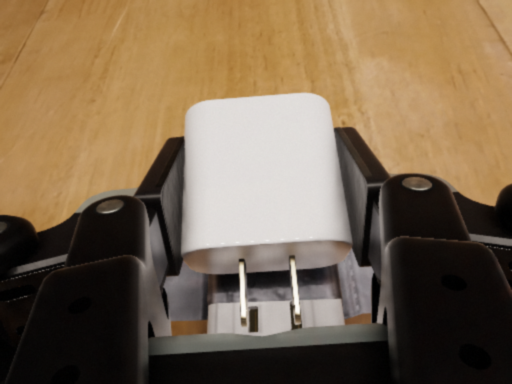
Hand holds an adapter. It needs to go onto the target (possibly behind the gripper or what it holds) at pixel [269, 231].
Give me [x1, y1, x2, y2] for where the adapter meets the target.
[90, 94, 380, 384]
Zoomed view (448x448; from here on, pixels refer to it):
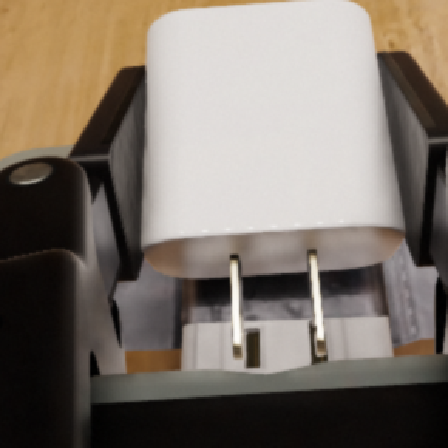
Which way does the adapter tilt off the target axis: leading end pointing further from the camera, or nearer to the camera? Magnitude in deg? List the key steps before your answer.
Leading end at (268, 172)
20 mm back along its center line: (264, 128)
If it were straight, that would be at (255, 112)
The difference has a component of 15.8 px nearer to the camera
At about 4.54 px/mm, that's 15.8 / 4.54 = 3.5 mm
Its upper end leans asin(3.5 / 20) = 10° that way, so its leading end points further from the camera
Answer: 10° further
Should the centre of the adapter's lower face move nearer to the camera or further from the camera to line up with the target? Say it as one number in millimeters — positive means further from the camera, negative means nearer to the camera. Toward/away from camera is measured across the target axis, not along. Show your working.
Leading end at (268, 172), target at (276, 213)
Gap along the axis ≈ 11.8 mm
Pushed straight on, it lands at (275, 201)
Its miss has a component of 12.1 px further from the camera
Scale that way ≈ 4.01 px/mm
Offset = 12.1 / 4.01 = 3.0 mm
Answer: -3.0
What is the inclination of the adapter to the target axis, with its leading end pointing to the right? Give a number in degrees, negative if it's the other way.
-3
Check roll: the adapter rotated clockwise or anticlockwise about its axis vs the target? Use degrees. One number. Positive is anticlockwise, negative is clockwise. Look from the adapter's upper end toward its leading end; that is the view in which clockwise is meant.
1
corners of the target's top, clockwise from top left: (194, 132), (355, 117), (383, 316), (182, 327)
